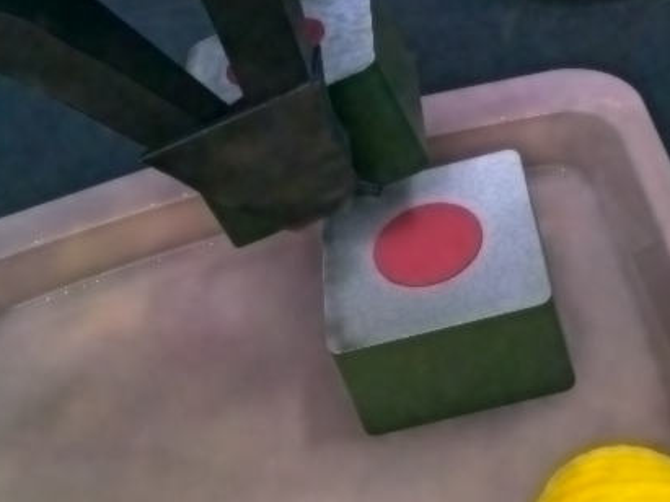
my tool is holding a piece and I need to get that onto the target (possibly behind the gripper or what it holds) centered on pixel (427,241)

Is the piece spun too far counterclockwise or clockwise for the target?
Counterclockwise
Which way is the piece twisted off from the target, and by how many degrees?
Counterclockwise, 1.9°
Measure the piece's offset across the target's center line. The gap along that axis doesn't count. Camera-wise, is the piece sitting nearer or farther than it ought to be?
farther
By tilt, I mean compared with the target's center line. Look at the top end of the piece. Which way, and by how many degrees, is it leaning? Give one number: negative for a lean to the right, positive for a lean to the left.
+8.0°
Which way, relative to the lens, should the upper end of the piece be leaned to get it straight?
Toward the lens
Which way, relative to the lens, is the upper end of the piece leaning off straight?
Away from the lens
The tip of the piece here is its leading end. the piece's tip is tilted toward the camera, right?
yes
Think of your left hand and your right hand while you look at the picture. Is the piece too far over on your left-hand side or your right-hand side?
It's too far over on the left-hand side.
